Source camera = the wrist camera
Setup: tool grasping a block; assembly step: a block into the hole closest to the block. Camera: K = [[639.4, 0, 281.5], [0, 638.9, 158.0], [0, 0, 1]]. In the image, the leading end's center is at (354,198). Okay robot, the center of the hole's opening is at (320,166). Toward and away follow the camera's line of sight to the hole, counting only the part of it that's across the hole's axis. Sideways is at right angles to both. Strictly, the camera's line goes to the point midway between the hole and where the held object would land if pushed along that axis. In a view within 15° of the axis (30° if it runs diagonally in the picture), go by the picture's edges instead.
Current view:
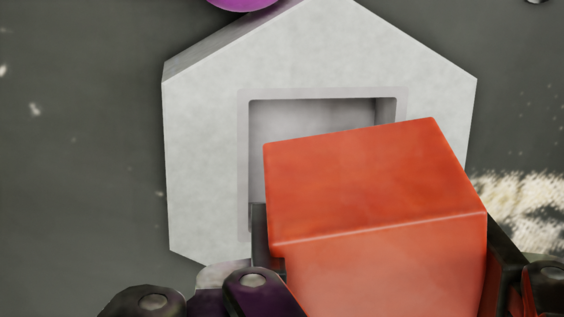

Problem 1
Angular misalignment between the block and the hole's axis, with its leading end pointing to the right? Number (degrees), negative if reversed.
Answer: 7
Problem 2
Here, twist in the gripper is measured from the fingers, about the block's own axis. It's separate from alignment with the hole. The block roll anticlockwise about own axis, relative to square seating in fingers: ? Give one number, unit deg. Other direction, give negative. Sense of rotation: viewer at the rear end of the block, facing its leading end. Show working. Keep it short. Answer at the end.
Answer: Across its leading end, its midline runs from (274,210) to (435,185)
Square in the fingers, that would run from (273,199) to (435,196)
So it's rolled about 9° anticlockwise
So: 9
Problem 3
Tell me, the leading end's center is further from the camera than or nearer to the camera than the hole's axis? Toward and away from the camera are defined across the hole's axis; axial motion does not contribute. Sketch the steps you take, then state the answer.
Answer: Leading end at (354,198), hole at (320,166)
Gap along the axis ≈ 33.1 mm
Pushed straight in, it lands at (331,154)
Its miss has a component of 5.9 px nearer to the camera
Scale that way ≈ 2.69 px/mm
Offset = 5.9 / 2.69 = 2.2 mm
So: Nearer
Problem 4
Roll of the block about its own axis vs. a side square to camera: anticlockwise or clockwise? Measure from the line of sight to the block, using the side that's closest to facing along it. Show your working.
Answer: Across its leading end, its midline runs from (274,210) to (435,185)
Square to the camera, that would run from (276,218) to (434,176)
So it's rolled about 7° clockwise
So: Clockwise
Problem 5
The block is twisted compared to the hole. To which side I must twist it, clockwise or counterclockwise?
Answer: Clockwise
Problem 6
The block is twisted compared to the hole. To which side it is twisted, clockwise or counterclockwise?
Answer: Counterclockwise
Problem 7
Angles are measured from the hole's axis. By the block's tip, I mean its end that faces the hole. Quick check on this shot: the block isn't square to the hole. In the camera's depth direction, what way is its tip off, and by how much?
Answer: Toward the camera, 6°
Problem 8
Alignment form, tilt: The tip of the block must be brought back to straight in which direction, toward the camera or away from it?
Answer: The tip must be brought back 6° away from the camera.
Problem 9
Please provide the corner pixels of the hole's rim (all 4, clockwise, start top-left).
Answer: (248,99), (397,97), (384,226), (248,233)
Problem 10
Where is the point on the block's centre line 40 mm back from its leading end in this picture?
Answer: (381,294)
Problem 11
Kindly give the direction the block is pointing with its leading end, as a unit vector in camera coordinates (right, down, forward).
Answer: [-0.06, -0.51, 0.86]
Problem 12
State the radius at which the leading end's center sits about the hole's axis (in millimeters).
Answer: 5.6 mm
